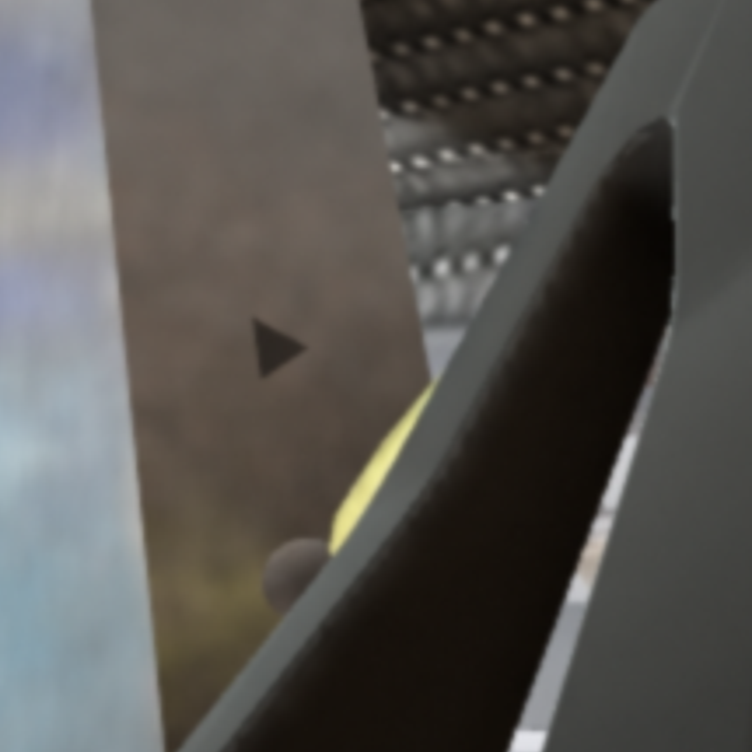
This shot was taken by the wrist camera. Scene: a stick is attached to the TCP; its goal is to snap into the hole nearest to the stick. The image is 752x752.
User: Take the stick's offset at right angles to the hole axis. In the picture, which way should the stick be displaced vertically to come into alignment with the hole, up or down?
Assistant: Down
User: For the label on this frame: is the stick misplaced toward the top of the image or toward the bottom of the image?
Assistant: Top
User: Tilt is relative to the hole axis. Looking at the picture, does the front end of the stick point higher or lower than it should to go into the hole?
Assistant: lower
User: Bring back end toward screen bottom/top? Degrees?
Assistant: Toward screen bottom, 16.0°
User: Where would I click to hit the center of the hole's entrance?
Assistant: (307, 579)
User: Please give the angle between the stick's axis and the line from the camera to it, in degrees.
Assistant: 43.7°
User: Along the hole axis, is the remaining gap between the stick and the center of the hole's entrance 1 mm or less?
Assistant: No
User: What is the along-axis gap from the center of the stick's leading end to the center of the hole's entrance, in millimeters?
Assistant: 5 mm
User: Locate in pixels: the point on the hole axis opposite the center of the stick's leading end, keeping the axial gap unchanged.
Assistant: (338, 560)
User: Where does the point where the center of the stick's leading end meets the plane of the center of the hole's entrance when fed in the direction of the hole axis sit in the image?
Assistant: (307, 569)
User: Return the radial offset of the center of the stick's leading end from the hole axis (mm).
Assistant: 1 mm
